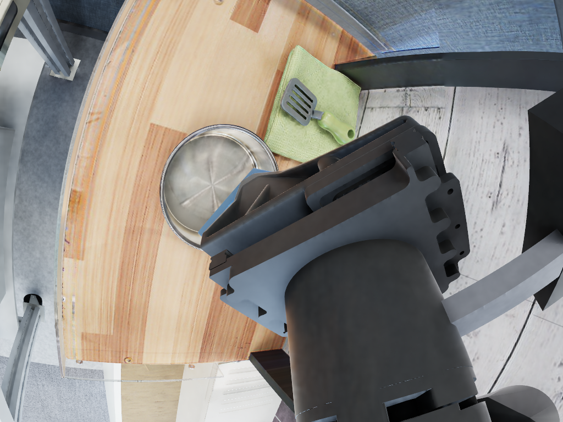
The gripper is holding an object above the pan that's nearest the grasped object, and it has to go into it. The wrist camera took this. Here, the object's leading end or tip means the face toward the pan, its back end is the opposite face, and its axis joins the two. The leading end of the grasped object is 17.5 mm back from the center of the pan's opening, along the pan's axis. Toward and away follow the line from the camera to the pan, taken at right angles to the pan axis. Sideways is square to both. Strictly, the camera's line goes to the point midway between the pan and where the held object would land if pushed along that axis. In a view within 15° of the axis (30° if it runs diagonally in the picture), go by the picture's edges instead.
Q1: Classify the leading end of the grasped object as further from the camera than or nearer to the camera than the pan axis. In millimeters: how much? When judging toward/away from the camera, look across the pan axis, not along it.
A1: 9 mm further
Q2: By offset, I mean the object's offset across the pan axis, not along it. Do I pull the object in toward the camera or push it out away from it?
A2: Pull it in toward the camera, 9 mm.
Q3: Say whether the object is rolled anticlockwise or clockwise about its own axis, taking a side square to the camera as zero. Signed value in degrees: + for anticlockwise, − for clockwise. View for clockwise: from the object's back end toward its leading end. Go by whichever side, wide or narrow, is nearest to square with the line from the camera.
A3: -15
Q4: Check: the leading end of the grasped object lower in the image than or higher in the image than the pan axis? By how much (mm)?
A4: 10 mm lower
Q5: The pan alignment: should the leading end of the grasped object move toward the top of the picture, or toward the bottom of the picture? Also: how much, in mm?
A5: 10 mm up
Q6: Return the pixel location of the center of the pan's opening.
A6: x=225, y=190
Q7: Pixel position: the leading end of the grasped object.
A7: x=238, y=212
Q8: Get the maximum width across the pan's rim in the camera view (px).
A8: 123
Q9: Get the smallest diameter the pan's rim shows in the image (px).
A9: 113
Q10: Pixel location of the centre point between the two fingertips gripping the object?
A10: x=262, y=192
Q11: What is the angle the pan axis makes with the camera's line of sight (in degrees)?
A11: 24
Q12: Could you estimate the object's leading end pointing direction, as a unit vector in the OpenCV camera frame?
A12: [-0.56, -0.22, 0.80]
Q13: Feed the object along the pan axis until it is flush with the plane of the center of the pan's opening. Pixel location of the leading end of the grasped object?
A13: x=229, y=207
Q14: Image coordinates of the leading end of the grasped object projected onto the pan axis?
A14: x=234, y=194
